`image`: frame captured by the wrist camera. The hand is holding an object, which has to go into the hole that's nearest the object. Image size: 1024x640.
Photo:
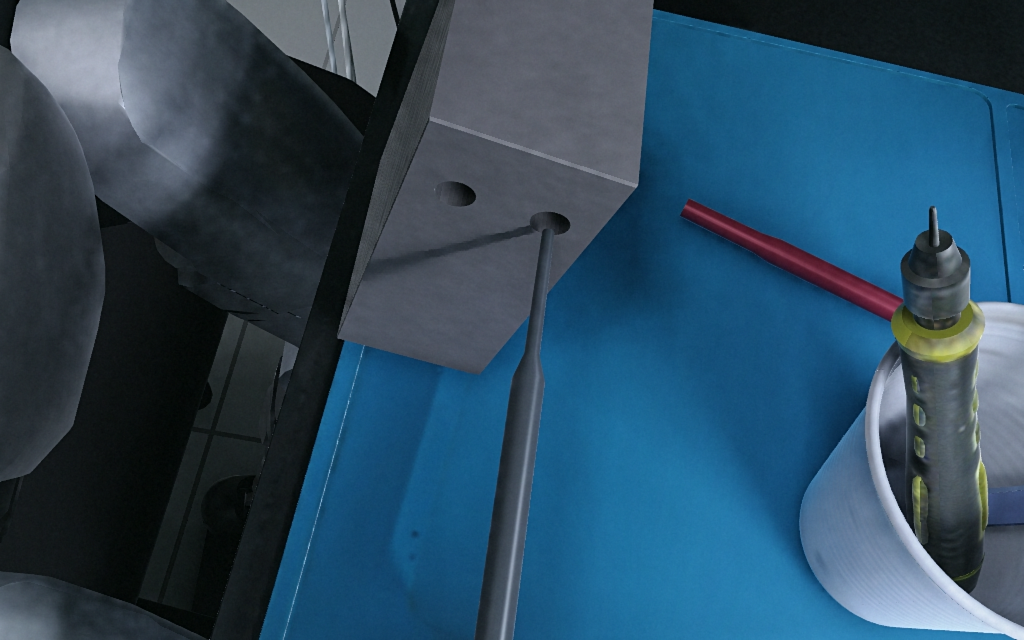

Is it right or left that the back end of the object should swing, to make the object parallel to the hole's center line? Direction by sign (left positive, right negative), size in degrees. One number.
0
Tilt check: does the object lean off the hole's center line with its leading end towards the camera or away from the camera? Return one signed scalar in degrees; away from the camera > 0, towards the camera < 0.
5
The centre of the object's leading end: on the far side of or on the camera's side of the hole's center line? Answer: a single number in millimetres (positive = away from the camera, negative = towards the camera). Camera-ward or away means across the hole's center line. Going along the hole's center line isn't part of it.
0.2
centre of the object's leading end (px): [548, 232]
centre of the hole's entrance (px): [549, 223]
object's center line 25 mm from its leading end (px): [533, 341]
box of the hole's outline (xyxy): [529, 211, 570, 235]
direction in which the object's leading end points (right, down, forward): [0.13, -0.83, 0.54]
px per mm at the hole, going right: 5.2
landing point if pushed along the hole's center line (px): [549, 224]
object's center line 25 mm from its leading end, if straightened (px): [532, 347]
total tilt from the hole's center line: 5 degrees
